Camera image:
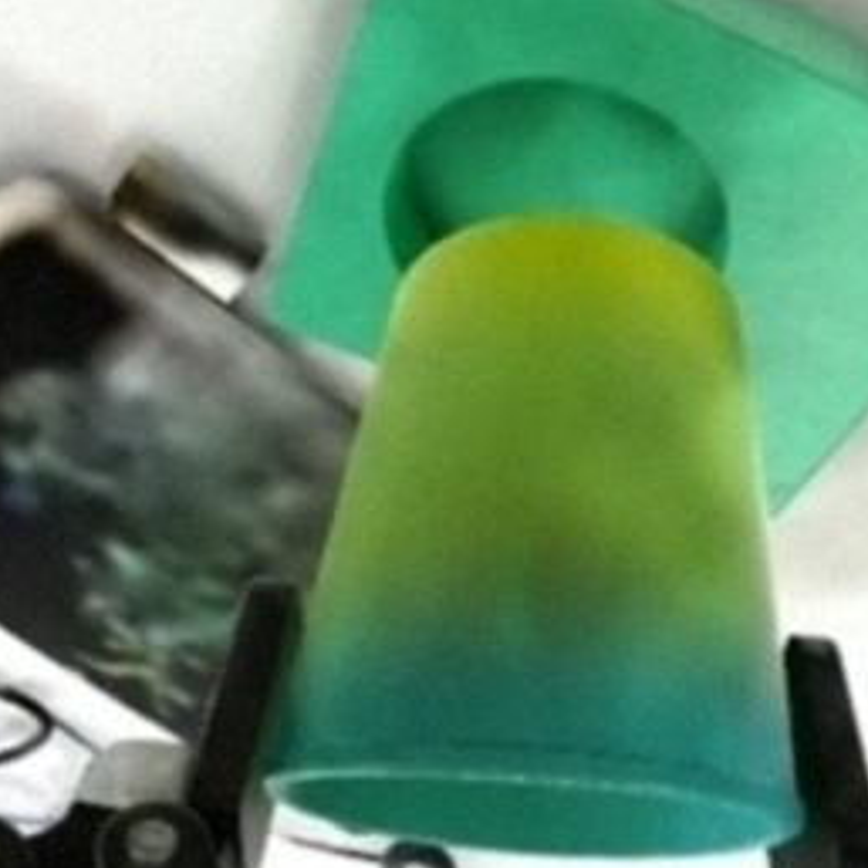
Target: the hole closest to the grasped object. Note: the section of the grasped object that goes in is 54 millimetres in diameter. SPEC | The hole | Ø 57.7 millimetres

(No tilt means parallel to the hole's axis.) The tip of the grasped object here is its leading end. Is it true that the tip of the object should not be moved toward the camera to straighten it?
Yes

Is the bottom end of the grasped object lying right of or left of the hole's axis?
right

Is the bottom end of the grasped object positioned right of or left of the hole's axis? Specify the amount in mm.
4.8 mm right
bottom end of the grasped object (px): (568, 314)
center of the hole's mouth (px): (553, 234)
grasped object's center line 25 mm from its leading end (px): (557, 463)
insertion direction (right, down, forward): [0.15, -0.67, 0.73]
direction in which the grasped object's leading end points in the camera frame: [0.08, -0.85, 0.51]
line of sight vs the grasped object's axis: 55.8°
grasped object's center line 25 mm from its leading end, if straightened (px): (547, 432)
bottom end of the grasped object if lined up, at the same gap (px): (536, 310)
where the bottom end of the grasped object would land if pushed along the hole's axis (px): (582, 237)
